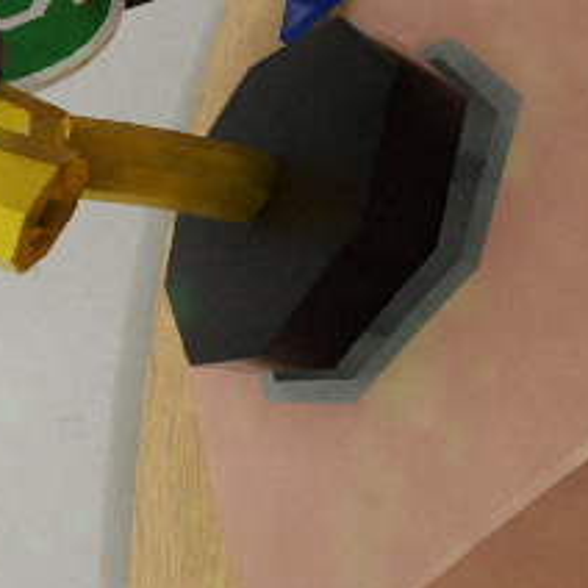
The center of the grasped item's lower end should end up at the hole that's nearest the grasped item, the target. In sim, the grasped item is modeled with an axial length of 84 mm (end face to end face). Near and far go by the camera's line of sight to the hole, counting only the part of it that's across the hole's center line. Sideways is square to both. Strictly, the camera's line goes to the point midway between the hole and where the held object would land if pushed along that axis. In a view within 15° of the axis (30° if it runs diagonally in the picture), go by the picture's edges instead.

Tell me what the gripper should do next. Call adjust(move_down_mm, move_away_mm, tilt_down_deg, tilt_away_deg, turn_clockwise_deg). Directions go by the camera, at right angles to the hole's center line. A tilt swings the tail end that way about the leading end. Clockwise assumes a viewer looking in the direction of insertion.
adjust(0.1, -0.3, -1, 4, 0)
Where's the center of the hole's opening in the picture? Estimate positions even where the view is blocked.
(349, 216)
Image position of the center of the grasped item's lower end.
(325, 207)
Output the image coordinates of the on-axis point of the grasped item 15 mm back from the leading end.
(213, 179)
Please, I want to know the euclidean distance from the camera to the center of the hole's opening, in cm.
10.0 cm
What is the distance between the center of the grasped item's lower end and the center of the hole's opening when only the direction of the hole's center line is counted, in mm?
3.5
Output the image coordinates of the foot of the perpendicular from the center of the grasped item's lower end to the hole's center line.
(325, 208)
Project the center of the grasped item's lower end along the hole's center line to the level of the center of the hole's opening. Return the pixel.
(348, 215)
